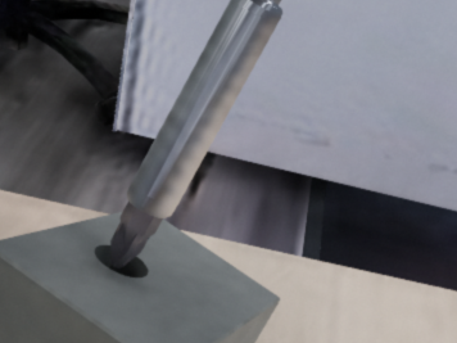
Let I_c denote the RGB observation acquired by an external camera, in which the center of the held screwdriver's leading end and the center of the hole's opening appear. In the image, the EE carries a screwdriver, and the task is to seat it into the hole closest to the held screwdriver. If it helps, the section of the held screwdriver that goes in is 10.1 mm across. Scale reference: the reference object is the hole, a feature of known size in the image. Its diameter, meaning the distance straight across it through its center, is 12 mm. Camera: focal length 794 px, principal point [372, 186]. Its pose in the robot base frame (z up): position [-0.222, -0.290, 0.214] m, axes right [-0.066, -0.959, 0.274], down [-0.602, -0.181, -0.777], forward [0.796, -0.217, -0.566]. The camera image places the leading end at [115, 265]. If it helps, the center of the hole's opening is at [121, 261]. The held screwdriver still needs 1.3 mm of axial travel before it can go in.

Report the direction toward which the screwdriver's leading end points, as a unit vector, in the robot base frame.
[-0.41, 0.30, -0.86]
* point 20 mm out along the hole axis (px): [165, 181]
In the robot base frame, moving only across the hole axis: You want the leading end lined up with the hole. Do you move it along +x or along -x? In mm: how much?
5.5 mm +x
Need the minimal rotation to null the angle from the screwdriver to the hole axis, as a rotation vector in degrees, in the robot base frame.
[-1, -5, -1]
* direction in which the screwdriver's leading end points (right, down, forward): [-0.50, 0.86, 0.10]
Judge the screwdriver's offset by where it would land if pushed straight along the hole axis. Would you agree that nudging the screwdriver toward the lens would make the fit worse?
Yes
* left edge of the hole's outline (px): [95, 248]
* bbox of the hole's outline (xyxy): [94, 244, 148, 277]
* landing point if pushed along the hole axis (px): [112, 270]
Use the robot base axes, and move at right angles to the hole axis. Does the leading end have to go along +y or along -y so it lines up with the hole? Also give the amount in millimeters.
1.0 mm -y
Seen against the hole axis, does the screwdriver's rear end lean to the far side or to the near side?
far side
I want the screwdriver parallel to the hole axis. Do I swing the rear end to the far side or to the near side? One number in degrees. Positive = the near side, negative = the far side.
5
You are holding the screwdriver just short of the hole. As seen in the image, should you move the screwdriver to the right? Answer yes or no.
Yes
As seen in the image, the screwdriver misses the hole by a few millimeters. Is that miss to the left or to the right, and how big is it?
To the left, 0.7 mm
